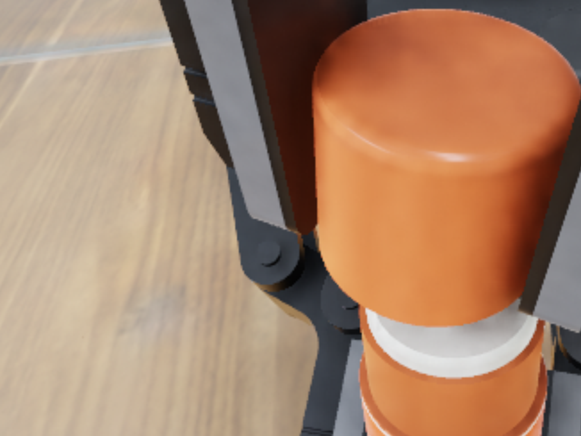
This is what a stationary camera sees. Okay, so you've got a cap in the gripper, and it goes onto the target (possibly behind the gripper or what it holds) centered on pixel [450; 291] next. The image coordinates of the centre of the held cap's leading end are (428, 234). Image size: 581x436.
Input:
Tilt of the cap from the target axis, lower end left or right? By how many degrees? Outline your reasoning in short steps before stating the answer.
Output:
Lower end at (428, 234)
20 mm back along its center line: (443, 107)
If it were straight, that would be at (421, 97)
The difference has a component of 21.4 px right
At about 9.49 px/mm, that's 21.4 / 9.49 = 2.3 mm
Its rear end leans asin(2.3 / 20) = 7° that way, so its lower end points left
So: left, 7 deg

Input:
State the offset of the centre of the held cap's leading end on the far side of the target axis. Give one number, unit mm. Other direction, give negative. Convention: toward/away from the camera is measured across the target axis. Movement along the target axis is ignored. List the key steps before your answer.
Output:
Lower end at (428, 234), target at (450, 291)
Gap along the axis ≈ 9.5 mm
Pushed straight on, it lands at (431, 286)
Its miss has a component of 5.5 px farther from the camera
Scale that way ≈ 5.64 px/mm
Offset = 5.5 / 5.64 = 1.0 mm
So: 1.0

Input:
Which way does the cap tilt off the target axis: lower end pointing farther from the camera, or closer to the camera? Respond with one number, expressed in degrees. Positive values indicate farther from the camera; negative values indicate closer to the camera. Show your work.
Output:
If it were straight, the cap would be seen about 47° from end-on
It's seen about 42° from end-on
Its rear end leans 47 - 42 = 5° closer to the camera, so its lower end points farther from the camera
So: 5

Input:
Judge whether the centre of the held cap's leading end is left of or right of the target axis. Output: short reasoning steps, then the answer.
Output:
Lower end at (428, 234), target at (450, 291)
Gap along the axis ≈ 9.5 mm
Pushed straight on, it lands at (431, 286)
Its miss has a component of 18.6 px left
Scale that way ≈ 7.56 px/mm
Offset = 18.6 / 7.56 = 2.5 mm
So: left
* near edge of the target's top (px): (453, 364)
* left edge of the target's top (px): (364, 293)
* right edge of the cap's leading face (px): (538, 240)
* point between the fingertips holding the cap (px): (438, 180)
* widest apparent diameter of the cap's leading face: 221 px
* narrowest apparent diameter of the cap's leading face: 164 px
